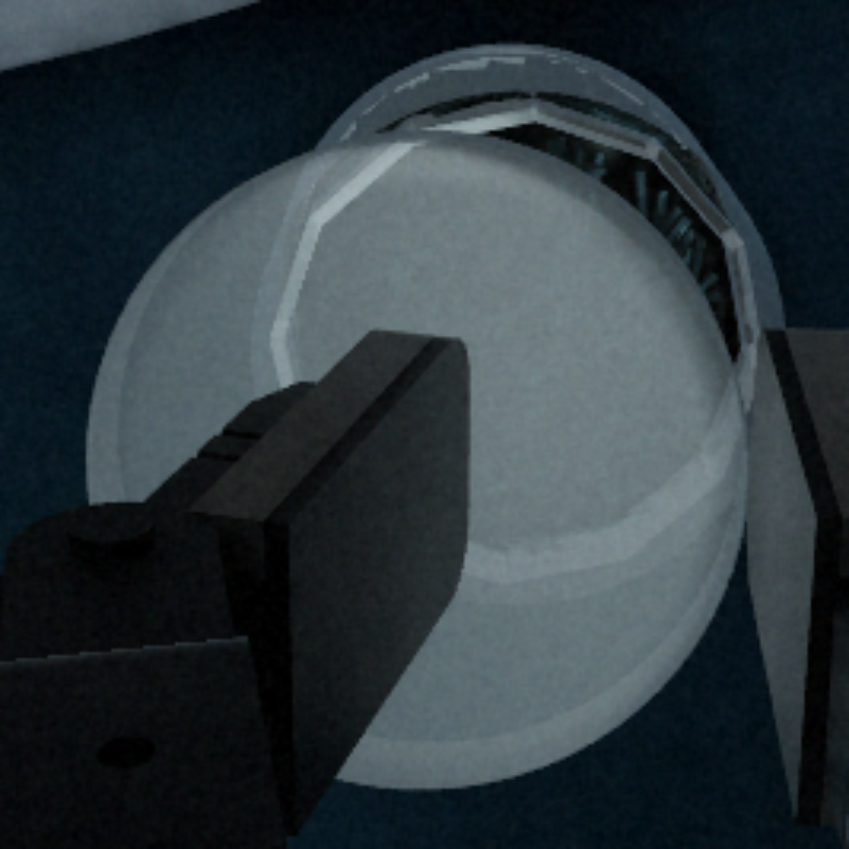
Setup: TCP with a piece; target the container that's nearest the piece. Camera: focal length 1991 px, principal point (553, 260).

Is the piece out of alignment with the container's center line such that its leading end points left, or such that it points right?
right

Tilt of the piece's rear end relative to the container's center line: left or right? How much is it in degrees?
left, 4 degrees

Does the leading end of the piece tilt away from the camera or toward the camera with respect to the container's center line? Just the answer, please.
away

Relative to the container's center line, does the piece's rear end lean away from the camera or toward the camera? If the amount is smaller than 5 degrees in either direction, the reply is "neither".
toward

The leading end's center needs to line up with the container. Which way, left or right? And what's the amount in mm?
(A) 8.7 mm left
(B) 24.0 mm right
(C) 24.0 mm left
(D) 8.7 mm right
D

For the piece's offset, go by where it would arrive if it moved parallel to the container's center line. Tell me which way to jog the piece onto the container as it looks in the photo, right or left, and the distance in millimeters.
Right, 8.7 millimeters

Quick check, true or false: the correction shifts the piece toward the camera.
True

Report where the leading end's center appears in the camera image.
(428, 441)

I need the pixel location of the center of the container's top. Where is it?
(519, 352)

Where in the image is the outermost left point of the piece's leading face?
(118, 454)

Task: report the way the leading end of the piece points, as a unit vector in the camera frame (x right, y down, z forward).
[0.02, -0.12, 0.99]

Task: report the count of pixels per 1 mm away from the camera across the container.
10.0

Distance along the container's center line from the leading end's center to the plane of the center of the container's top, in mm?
20.5 mm

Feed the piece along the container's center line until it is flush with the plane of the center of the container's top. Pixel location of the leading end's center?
(430, 373)

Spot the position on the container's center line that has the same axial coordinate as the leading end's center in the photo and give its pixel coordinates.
(528, 418)
